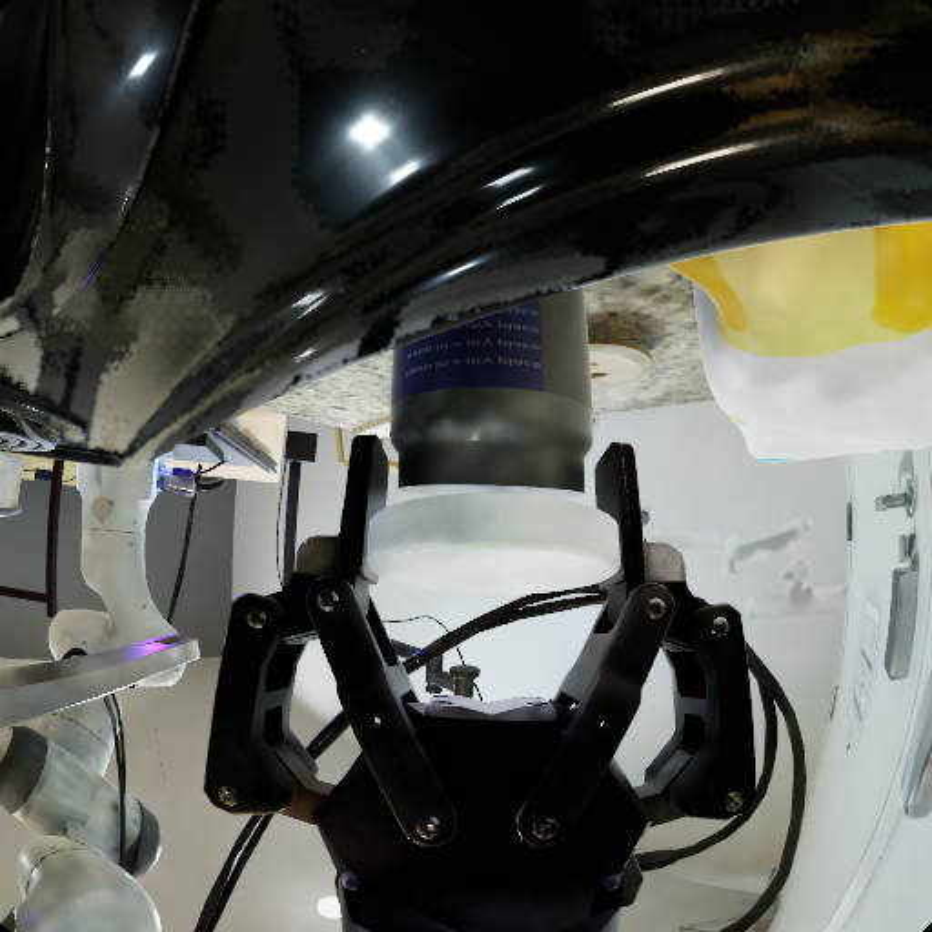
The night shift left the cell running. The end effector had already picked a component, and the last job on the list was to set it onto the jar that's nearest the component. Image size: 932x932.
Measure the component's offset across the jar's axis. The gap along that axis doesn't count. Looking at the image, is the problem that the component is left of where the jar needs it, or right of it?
It's right of it.
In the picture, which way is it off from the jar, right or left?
right
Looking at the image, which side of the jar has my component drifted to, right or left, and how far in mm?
Right, 0.9 mm
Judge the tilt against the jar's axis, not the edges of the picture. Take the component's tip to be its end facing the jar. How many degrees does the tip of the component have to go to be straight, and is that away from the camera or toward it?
16°, toward the camera
